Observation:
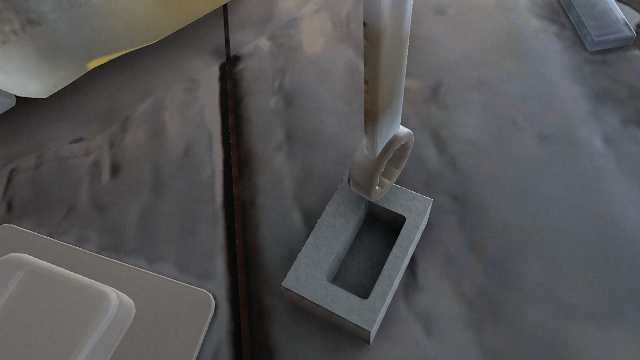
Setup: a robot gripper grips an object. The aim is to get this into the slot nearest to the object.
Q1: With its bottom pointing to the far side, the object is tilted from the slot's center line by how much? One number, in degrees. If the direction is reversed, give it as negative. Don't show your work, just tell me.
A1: 0
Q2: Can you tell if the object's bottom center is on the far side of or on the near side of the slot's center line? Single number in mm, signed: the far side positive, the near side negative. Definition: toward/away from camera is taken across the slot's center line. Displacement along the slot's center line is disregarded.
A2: 20
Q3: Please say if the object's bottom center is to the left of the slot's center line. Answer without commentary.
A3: No
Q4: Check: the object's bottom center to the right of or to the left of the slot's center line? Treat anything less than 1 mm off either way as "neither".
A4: Right
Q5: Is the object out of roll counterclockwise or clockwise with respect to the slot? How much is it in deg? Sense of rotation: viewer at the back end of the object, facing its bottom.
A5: 9° clockwise
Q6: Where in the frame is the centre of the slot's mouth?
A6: (366, 247)
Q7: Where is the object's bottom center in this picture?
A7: (379, 181)
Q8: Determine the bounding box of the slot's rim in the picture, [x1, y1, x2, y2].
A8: [322, 199, 407, 301]
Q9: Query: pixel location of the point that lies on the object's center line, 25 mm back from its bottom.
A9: (381, 131)
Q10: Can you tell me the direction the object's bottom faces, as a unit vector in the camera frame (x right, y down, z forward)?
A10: [0.10, 0.51, 0.85]
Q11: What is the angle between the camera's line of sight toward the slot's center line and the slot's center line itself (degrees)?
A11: 22
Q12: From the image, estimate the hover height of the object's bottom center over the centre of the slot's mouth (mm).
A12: 2
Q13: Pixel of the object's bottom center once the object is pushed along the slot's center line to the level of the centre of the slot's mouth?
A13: (379, 184)
